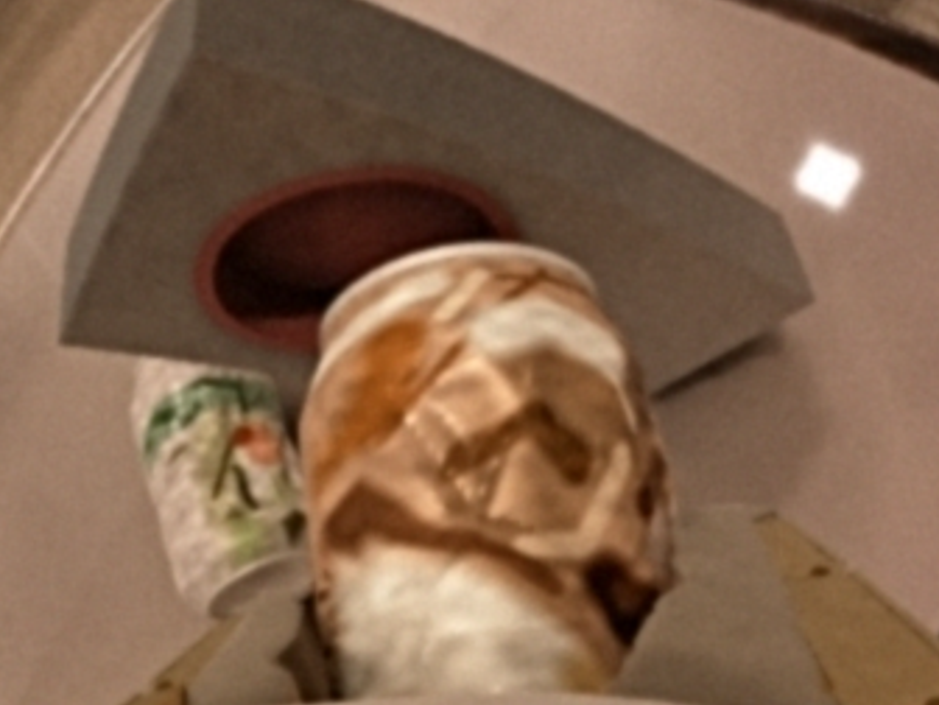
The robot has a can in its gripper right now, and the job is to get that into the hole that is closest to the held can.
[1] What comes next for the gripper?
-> Shift the can 19.0 mm to the left and 11.7 mm away from the viewer. Then push it straight in.

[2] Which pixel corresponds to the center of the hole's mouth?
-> [359, 275]

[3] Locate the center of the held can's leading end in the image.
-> [459, 326]

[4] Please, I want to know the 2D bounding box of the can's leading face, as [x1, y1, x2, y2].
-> [319, 240, 596, 391]

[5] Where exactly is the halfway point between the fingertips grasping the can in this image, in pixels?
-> [504, 578]

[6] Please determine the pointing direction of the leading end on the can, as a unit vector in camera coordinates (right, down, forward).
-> [-0.15, -0.93, 0.33]

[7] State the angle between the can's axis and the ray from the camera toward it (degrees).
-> 59

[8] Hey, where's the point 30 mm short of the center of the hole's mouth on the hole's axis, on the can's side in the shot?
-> [374, 396]

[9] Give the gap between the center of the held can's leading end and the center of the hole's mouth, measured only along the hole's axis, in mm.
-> 23.4

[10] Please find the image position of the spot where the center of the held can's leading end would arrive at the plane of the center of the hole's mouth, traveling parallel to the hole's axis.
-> [442, 231]

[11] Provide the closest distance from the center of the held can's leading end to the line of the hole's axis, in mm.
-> 22.3
